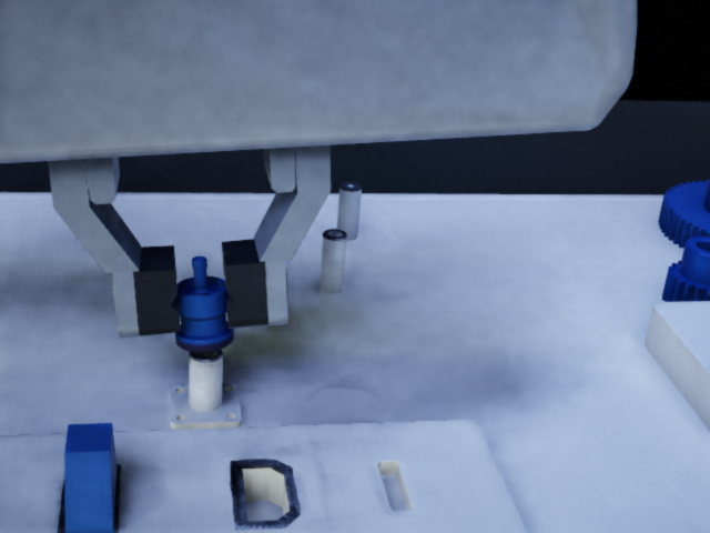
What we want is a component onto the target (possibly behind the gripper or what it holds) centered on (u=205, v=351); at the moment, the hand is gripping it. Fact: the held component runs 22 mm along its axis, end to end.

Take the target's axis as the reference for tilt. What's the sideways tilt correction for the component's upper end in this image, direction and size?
Right, 4°
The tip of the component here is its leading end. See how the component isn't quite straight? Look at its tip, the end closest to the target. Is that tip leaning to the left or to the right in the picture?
Right
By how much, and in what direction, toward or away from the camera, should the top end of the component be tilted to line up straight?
7° toward the camera
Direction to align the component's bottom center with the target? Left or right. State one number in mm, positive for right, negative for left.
0.2
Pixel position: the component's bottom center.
(205, 341)
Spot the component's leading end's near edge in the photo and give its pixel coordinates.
(204, 353)
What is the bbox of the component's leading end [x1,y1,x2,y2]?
[176, 329, 234, 353]
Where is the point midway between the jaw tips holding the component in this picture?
(204, 326)
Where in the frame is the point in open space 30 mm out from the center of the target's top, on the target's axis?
(207, 243)
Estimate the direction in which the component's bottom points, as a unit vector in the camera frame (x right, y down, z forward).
[0.02, 0.93, 0.36]
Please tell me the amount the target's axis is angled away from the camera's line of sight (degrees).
58°
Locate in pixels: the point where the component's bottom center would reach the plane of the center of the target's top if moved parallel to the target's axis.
(205, 352)
